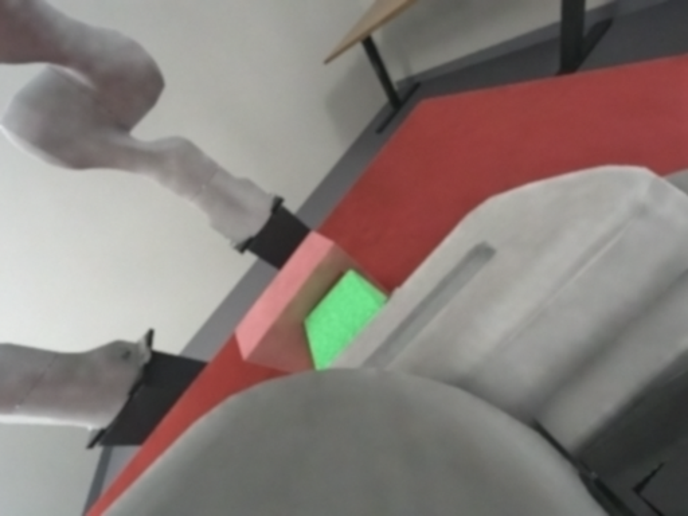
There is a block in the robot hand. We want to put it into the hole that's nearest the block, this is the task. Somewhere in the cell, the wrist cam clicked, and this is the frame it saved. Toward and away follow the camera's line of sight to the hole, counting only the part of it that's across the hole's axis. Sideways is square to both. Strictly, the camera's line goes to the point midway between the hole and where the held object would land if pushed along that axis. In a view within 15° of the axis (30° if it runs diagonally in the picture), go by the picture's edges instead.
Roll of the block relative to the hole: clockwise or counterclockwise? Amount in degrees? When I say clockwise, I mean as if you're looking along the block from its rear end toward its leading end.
2° counterclockwise
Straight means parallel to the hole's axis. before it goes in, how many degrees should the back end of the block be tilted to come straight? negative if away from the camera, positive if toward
-9°
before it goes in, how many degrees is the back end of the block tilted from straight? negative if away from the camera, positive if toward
+9°
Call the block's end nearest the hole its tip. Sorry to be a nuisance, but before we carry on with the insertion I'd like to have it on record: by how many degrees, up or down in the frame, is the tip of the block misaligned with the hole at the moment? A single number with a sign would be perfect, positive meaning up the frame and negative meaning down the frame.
+13°
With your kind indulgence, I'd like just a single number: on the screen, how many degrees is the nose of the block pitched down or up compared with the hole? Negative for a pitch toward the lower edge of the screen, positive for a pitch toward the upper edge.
+13°
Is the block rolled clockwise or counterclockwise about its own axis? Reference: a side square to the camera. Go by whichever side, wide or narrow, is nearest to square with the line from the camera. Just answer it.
counterclockwise
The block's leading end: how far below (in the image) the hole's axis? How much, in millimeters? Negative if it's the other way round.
-4.2
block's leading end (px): [350, 310]
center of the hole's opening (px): [342, 309]
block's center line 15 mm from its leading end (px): [356, 321]
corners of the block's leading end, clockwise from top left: [350, 268], [392, 301], [350, 346], [303, 320]
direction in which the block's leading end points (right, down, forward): [-0.31, -0.38, 0.87]
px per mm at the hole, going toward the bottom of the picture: 1.1
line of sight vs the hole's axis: 47°
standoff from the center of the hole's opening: 10.8 mm
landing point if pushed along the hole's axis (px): [343, 304]
